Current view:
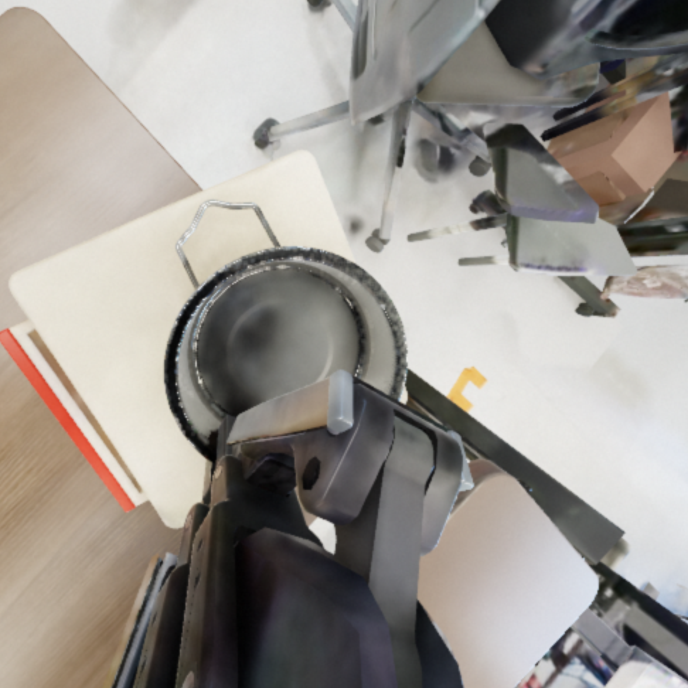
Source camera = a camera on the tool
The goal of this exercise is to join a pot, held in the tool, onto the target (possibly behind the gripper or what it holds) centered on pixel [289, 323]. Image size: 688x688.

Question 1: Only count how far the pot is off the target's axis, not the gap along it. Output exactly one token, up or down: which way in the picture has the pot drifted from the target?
down

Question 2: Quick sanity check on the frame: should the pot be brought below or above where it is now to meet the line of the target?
Above

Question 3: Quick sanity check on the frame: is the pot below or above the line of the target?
Below

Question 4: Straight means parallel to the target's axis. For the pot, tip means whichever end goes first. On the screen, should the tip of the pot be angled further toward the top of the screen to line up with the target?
No

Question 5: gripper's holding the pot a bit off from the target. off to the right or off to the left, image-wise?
to the left

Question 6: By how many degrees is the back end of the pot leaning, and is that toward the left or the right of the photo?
3°, toward the left.
